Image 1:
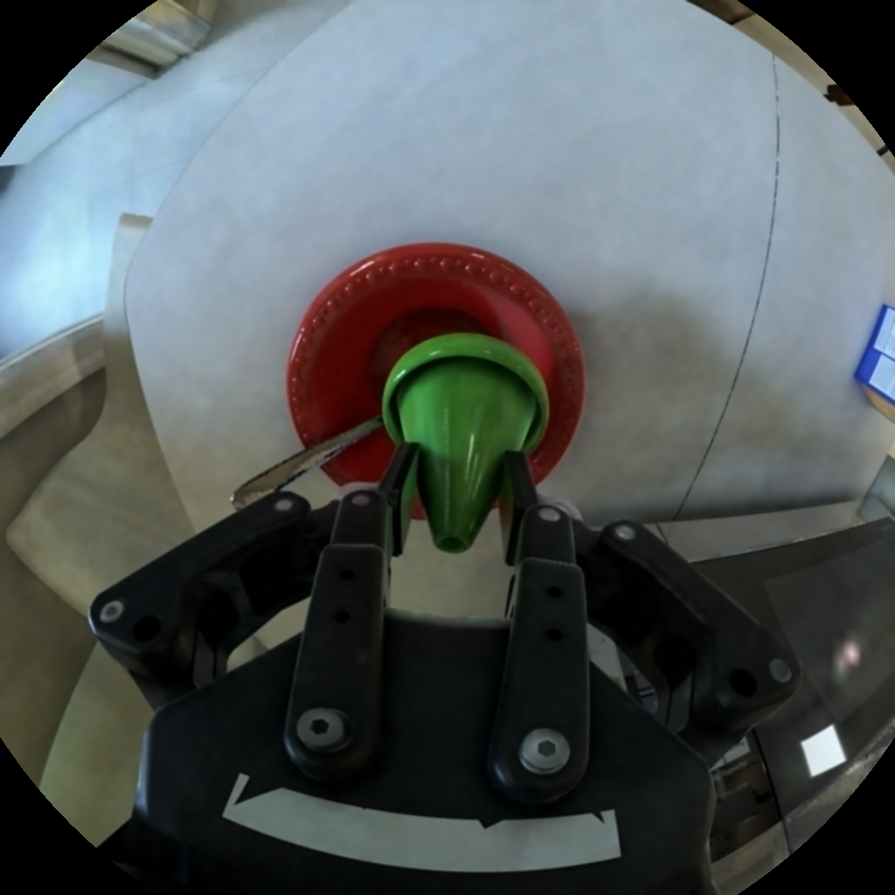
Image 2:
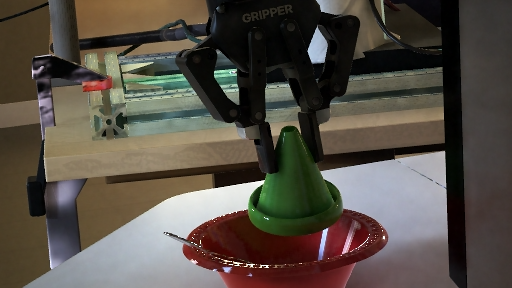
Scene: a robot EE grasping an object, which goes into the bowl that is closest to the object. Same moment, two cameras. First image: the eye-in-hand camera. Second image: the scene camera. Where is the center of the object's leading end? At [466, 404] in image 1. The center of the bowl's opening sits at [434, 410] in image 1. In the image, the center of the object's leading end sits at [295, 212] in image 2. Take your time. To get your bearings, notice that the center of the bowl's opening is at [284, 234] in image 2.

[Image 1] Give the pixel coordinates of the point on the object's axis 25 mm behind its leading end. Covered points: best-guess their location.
[462, 444]
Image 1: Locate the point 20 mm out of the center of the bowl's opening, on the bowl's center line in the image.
[433, 431]
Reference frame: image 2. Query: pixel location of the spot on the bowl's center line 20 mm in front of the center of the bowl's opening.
[283, 208]
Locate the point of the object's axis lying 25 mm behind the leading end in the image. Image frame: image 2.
[293, 183]
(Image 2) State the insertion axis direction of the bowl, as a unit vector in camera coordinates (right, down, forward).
[0.06, 0.96, 0.26]
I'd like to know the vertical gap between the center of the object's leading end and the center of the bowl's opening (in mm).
12.0
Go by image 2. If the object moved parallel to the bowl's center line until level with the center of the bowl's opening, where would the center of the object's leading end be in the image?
[296, 227]
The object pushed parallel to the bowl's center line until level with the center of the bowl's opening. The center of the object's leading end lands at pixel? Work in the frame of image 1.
[464, 392]
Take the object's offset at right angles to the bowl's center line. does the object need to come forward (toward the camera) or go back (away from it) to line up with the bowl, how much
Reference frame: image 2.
forward, 13.8 mm
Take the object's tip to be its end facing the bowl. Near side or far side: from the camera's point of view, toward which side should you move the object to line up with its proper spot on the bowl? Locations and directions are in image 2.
Near side
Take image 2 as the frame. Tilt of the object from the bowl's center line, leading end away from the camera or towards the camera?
Away
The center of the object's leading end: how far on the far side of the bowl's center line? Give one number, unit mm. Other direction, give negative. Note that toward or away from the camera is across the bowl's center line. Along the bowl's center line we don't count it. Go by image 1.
-8.3
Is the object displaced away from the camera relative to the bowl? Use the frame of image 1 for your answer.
No
